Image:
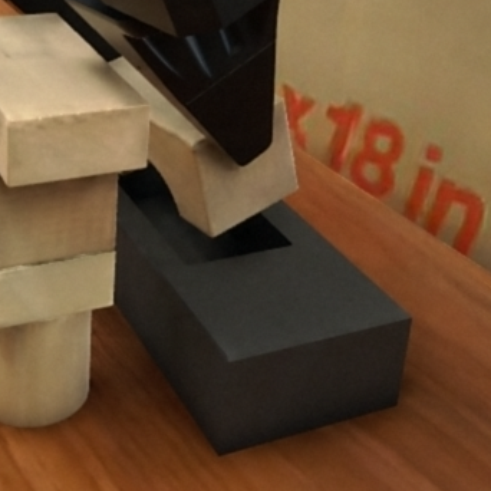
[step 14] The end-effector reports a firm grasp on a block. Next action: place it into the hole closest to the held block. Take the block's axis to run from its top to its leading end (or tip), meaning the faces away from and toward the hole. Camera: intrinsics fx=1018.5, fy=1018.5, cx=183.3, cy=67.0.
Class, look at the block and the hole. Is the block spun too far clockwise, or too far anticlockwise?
anticlockwise
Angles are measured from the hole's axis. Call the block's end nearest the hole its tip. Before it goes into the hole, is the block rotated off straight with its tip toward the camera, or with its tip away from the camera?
It's rotated with its tip away from the camera.
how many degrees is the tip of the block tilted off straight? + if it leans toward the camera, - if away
-6°
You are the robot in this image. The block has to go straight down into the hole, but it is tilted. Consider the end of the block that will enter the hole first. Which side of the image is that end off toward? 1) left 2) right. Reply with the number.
2
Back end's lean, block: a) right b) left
b
